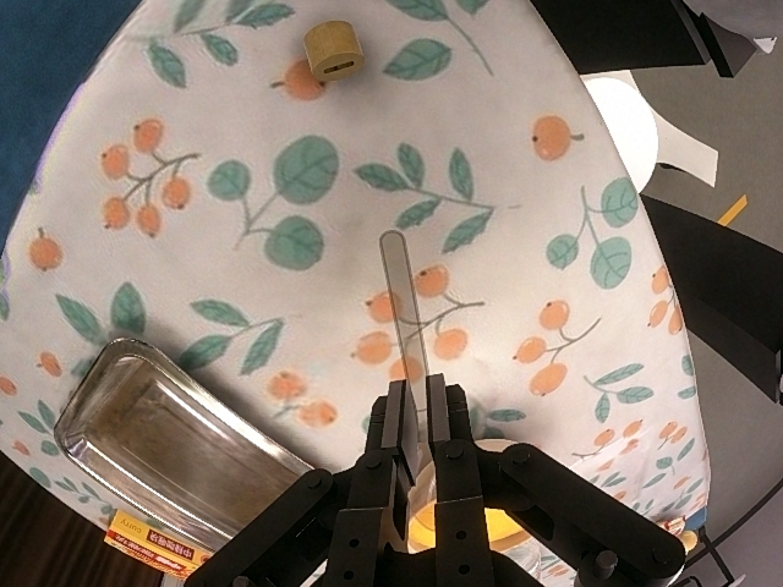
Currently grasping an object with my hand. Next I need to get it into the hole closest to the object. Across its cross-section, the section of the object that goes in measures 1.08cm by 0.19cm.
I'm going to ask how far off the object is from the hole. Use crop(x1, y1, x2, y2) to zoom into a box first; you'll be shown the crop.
crop(200, 20, 520, 340)
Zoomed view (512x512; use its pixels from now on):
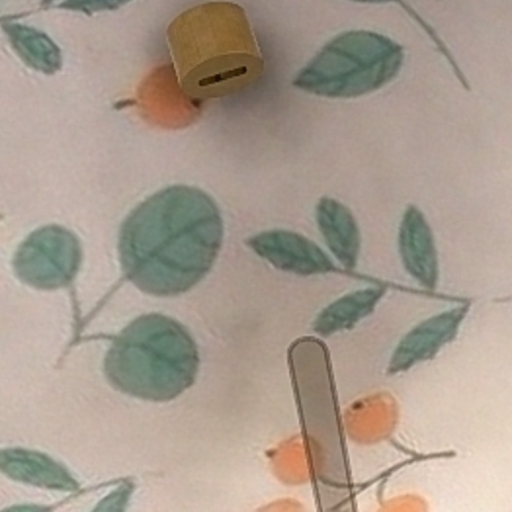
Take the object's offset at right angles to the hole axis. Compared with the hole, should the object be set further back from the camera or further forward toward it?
Further forward
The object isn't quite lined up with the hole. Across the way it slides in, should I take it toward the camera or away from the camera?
toward
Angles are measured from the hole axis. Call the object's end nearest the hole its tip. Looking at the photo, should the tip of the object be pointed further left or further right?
It should be pointed further left.
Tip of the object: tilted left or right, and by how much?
Right by 6°
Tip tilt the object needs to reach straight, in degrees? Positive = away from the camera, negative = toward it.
-7°
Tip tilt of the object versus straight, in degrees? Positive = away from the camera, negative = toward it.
+7°
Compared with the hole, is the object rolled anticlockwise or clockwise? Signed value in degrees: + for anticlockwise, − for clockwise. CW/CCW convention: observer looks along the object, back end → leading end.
-8
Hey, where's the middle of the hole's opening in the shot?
(222, 76)
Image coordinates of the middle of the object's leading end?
(304, 336)
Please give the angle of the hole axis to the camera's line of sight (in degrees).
60
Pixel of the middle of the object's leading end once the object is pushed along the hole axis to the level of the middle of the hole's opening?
(227, 87)
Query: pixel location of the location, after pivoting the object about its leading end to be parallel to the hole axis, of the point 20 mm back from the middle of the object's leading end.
(327, 412)
